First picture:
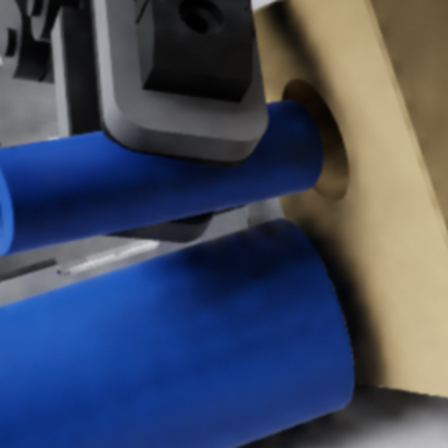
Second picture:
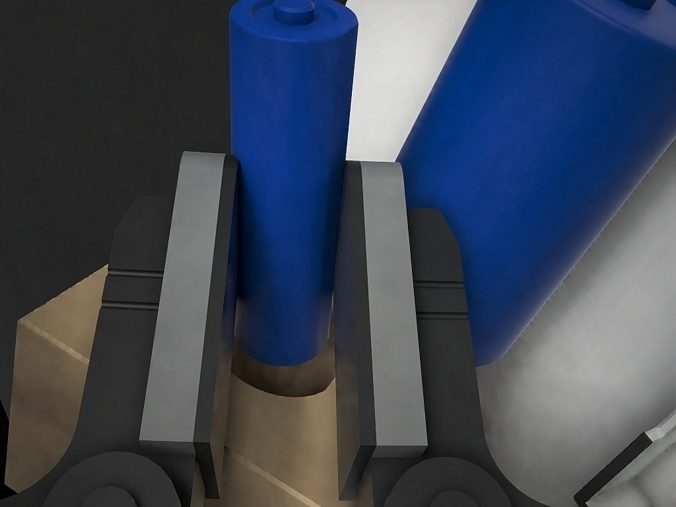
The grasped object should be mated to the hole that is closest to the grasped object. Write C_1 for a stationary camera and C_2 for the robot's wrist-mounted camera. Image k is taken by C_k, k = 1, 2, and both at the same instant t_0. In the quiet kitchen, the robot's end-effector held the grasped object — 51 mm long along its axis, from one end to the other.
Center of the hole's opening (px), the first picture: [314, 140]
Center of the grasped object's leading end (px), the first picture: [299, 145]
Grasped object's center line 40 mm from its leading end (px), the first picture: [56, 191]
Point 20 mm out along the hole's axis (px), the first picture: [197, 184]
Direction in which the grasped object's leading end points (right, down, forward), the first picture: [0.78, -0.22, 0.59]
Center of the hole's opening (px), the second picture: [279, 348]
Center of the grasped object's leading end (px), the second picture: [281, 335]
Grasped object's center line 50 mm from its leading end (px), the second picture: [294, 10]
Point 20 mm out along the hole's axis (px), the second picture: [315, 246]
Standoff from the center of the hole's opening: 3 mm
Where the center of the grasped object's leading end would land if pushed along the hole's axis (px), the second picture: [277, 348]
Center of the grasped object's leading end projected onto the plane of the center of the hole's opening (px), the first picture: [314, 139]
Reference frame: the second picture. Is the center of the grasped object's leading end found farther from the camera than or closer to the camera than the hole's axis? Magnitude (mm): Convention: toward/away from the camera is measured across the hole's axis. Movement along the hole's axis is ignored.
0 mm
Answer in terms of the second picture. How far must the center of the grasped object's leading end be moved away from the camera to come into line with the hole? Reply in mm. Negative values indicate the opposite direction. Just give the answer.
0
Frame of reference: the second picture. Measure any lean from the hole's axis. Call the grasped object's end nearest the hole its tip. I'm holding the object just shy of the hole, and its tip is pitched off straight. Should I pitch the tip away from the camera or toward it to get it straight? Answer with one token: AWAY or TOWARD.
TOWARD
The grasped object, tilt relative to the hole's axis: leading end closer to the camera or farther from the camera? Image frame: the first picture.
Farther
